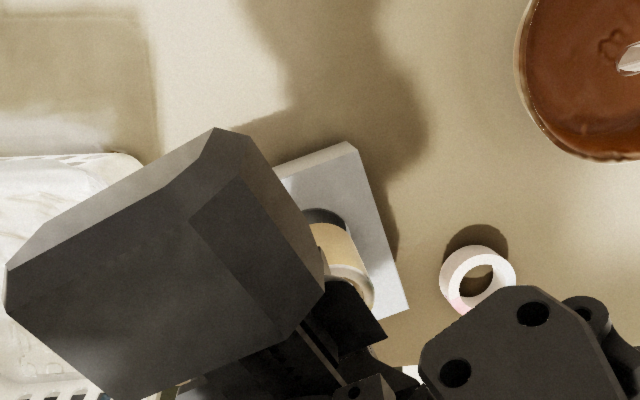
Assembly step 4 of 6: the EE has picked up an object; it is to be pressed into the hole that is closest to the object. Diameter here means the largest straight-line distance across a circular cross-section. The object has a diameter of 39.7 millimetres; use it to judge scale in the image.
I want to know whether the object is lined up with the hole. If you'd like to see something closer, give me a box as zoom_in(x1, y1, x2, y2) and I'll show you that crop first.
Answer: zoom_in(260, 160, 400, 300)
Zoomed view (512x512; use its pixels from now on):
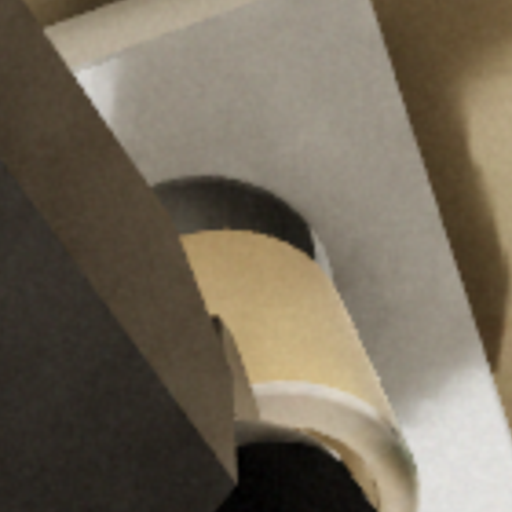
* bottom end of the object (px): (214, 350)
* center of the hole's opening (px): (200, 306)
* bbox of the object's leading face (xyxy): [78, 229, 346, 462]
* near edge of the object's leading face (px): (182, 236)
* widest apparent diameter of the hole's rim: 272 px
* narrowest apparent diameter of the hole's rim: 253 px
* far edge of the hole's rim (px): (234, 426)
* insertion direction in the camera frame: [-0.11, -0.25, 0.96]
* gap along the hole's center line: 11 mm
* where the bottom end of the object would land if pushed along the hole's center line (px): (206, 323)
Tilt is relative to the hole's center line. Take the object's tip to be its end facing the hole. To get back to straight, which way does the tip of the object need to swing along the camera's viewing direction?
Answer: Away from the camera
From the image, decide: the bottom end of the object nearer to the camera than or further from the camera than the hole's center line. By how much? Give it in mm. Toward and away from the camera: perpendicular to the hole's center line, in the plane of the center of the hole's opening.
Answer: 3 mm further
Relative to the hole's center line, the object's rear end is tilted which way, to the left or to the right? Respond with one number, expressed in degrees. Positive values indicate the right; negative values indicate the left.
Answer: 0.6
